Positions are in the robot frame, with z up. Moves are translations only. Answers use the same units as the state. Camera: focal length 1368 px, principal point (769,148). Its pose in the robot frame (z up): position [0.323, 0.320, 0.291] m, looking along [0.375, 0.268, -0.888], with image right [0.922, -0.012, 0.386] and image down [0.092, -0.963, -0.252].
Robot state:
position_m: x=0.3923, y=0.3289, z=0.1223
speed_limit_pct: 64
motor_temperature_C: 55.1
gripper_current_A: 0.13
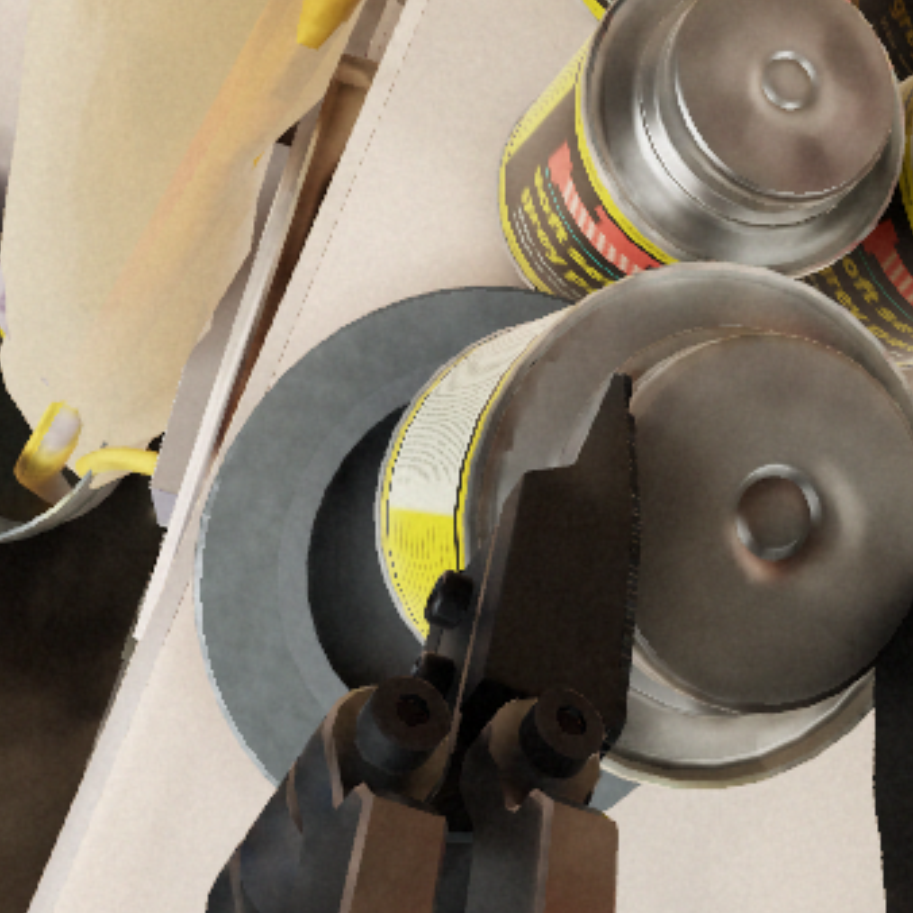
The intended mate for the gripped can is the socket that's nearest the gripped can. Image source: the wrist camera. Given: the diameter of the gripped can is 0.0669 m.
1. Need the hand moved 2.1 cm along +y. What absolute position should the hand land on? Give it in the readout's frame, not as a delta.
x=0.3923, y=0.3499, z=0.1223
